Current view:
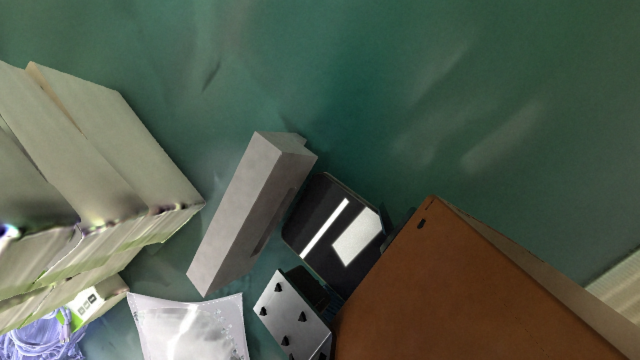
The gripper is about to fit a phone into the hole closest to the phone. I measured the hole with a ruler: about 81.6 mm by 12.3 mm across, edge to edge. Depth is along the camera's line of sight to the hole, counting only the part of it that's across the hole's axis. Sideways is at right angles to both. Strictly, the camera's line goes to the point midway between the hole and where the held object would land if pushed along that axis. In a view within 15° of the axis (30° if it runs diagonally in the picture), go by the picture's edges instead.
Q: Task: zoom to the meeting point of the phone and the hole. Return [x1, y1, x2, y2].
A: [170, 110, 390, 330]
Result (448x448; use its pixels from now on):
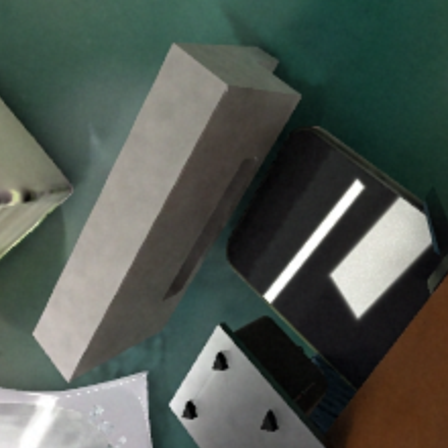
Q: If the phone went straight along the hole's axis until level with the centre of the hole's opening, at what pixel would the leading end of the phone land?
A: x=257, y=184
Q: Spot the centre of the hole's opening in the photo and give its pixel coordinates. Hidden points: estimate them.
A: x=209, y=231
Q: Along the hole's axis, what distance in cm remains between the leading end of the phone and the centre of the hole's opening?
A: 0.29 cm
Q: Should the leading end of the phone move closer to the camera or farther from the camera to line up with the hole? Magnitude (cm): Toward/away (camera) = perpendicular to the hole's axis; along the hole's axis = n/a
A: Hard to tell from this view: probably between 0.80 cm closer and 0.20 cm farther. A closer look or another angle would help.
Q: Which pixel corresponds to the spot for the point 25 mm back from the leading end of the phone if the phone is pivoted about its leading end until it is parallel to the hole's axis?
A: x=301, y=222
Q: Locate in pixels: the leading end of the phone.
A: x=261, y=188
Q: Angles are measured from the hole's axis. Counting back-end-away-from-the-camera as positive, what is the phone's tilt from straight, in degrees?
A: -3 degrees
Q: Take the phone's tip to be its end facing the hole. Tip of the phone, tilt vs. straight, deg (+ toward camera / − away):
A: -3°
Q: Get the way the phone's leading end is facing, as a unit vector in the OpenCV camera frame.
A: [-0.73, -0.56, 0.40]
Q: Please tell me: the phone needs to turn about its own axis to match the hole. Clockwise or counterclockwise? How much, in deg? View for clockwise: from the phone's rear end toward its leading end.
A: 1° counterclockwise
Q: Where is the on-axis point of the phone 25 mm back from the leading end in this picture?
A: x=300, y=221
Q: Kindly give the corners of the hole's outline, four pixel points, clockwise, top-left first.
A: x=243, y=158, x=259, y=157, x=179, y=293, x=161, y=301
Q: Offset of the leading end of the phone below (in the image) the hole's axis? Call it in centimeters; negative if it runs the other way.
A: -3.03
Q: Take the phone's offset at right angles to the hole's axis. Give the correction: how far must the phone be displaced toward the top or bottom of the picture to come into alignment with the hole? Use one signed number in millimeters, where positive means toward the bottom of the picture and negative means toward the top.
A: +30.3 mm
